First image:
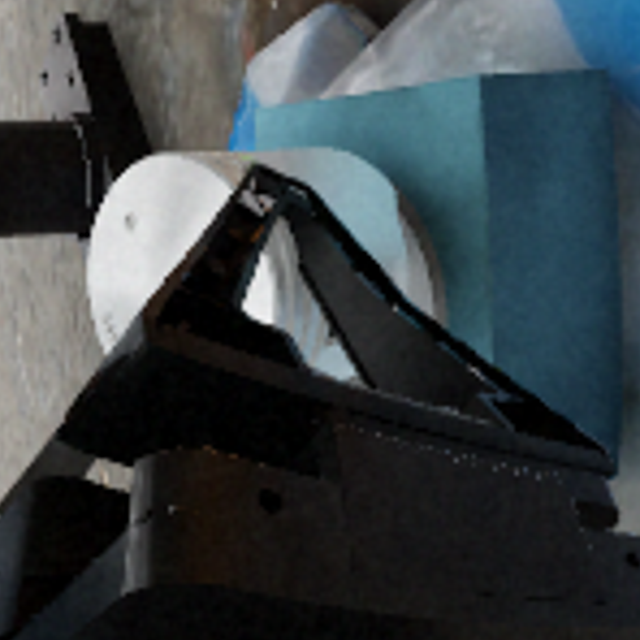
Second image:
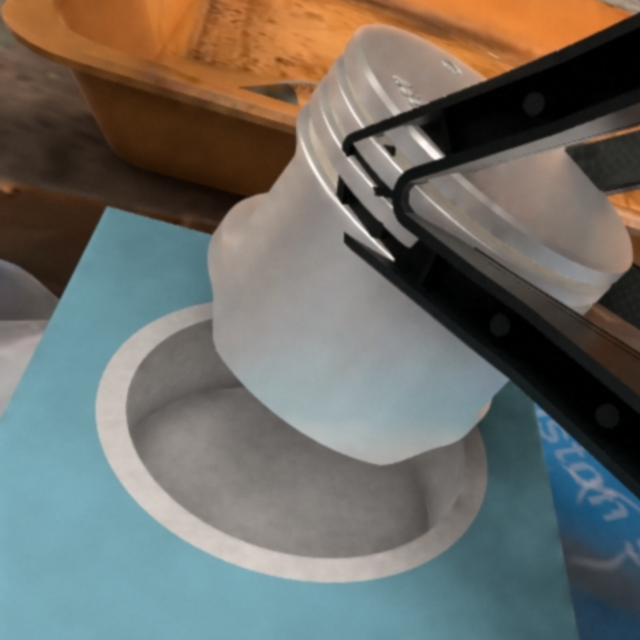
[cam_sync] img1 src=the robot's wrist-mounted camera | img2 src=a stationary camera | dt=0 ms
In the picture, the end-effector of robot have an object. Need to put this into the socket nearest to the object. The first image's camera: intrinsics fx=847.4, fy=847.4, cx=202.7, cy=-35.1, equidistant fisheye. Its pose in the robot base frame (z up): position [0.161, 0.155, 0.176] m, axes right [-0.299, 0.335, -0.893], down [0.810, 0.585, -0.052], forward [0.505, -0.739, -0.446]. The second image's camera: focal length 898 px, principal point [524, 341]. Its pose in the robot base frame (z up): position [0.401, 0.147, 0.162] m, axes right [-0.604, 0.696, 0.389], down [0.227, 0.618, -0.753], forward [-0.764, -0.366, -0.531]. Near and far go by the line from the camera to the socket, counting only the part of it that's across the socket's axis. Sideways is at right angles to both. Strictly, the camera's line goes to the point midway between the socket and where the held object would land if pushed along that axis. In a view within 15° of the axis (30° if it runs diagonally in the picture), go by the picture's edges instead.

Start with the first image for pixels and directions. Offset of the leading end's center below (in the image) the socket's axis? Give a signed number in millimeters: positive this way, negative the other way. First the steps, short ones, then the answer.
Leading end at [321, 264], socket at [353, 298]
Gap along the axis ≈ 10.3 mm
Pushed straight in, it lands at [356, 258]
Its miss has a component of 39.3 px toward the top of the picture
Scale that way ≈ 4.13 px/mm
Offset = 39.3 / 4.13 = 9.5 mm
=> -9.5

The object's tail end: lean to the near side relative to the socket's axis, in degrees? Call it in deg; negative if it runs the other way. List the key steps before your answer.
If it were straight, the object would be seen about 56° from end-on
It's seen about 39° from end-on
Its tail end leans 56 - 39 = 17° to the near side, so its leading end points to the far side
=> 17

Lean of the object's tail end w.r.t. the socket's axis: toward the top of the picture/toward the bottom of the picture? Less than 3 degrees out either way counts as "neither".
neither
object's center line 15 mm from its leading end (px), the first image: [277, 272]
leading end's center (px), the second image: [338, 341]
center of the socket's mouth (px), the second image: [307, 421]
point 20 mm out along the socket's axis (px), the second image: [340, 331]
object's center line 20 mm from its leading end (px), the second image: [406, 261]
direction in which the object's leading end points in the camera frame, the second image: [-0.64, 0.66, 0.39]
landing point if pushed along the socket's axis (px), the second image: [322, 384]
